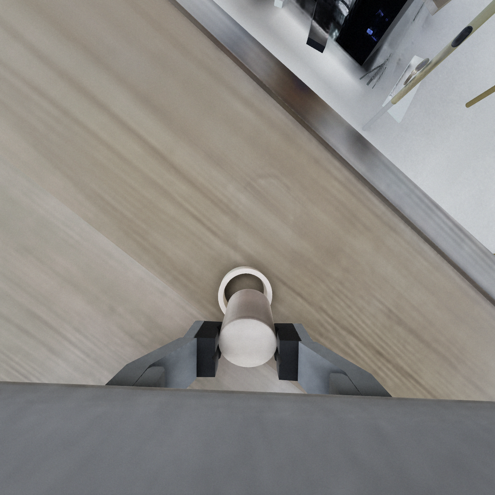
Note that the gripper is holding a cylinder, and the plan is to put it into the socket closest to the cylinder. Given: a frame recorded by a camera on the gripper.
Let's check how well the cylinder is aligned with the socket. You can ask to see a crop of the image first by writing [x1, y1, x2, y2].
[190, 260, 310, 380]
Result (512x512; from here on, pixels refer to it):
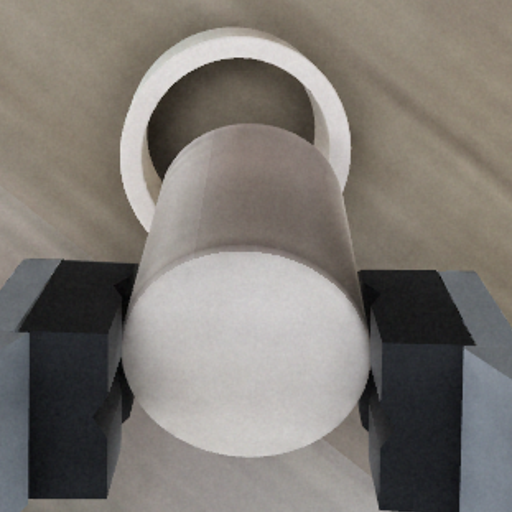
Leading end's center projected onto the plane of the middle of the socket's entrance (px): (246, 185)
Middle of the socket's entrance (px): (237, 153)
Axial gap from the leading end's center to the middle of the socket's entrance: 8.1 mm
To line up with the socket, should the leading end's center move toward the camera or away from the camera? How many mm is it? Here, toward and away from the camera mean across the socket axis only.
Toward, 5.7 mm
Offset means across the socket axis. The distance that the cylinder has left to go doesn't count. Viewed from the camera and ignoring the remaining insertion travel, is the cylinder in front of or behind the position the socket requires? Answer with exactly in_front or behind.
behind
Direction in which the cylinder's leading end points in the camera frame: [0.03, -0.22, 0.97]
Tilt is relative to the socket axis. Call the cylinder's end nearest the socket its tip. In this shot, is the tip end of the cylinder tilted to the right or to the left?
It's tilted to the right.
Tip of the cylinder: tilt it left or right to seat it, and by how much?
Left by 10.4°
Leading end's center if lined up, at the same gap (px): (241, 169)
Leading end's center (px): (251, 204)
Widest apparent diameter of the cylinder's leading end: 182 px
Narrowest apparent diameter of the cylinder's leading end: 160 px
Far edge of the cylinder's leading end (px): (274, 280)
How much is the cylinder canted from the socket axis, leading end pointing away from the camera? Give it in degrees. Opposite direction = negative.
-11.6
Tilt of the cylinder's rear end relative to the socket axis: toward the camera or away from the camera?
Away
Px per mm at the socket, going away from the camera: 5.8
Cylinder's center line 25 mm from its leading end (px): (246, 332)
